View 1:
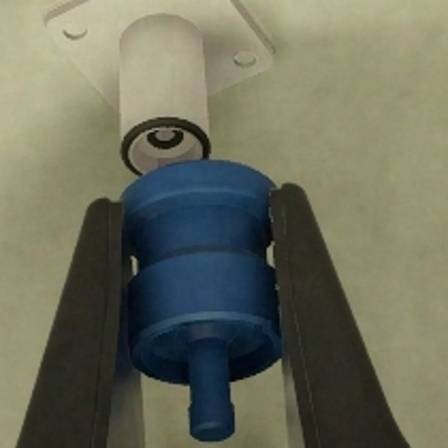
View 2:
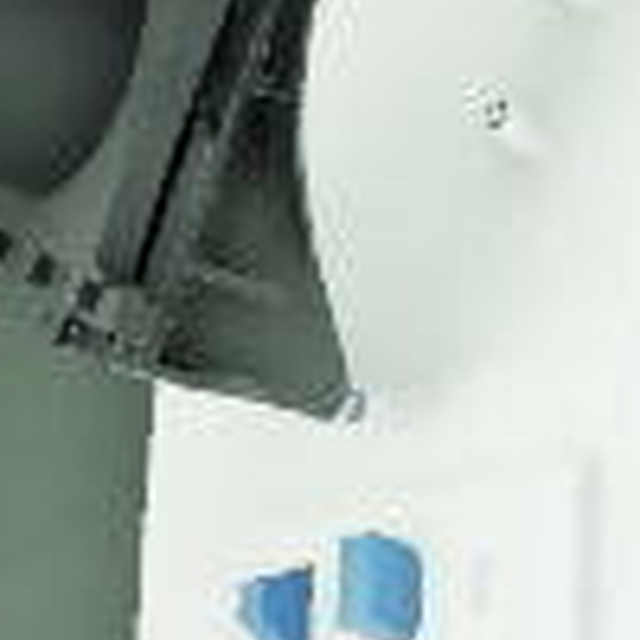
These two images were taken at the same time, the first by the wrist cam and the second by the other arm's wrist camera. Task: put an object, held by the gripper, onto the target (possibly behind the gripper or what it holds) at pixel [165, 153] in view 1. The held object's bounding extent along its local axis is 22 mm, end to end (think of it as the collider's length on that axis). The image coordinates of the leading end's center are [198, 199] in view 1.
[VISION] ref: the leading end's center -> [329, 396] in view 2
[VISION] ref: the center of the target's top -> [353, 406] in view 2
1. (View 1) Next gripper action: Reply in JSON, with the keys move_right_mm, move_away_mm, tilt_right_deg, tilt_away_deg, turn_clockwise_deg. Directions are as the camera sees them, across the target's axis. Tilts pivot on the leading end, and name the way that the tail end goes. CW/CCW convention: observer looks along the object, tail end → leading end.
{"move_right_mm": -2.8, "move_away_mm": 0.4, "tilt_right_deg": 0, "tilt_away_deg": -11, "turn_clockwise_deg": 0}
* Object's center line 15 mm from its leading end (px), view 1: [207, 352]
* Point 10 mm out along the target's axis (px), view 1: [169, 235]
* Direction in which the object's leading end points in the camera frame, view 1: [-0.08, -0.79, 0.61]
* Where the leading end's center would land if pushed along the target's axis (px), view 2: [346, 404]
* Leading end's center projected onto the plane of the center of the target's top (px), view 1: [195, 148]
